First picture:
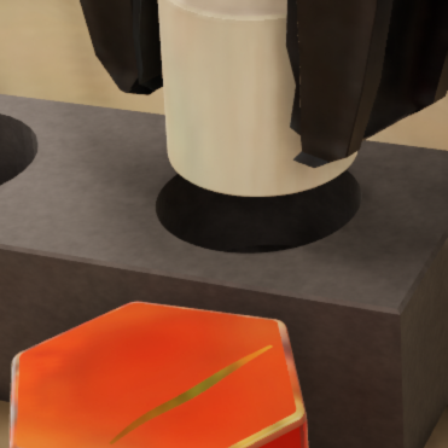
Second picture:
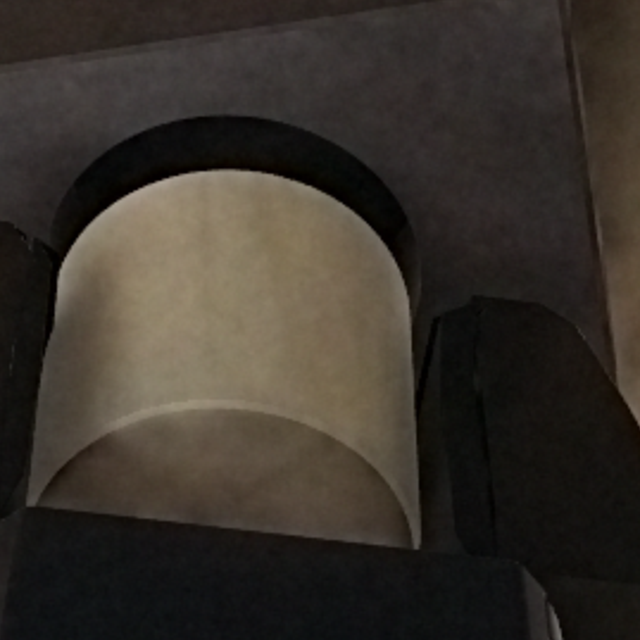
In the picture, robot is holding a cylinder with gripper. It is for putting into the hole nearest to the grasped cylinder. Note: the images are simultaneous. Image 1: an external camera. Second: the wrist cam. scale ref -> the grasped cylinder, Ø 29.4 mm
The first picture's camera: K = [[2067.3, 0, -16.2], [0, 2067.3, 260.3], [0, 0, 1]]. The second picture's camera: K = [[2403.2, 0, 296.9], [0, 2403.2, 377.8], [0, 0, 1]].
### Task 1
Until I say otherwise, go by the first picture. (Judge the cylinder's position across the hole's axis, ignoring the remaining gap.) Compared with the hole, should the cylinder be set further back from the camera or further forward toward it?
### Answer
Further forward

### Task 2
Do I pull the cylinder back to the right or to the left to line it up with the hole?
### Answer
left

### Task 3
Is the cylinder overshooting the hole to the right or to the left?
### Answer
right

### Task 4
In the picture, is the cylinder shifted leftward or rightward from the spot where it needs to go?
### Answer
It's shifted rightward.
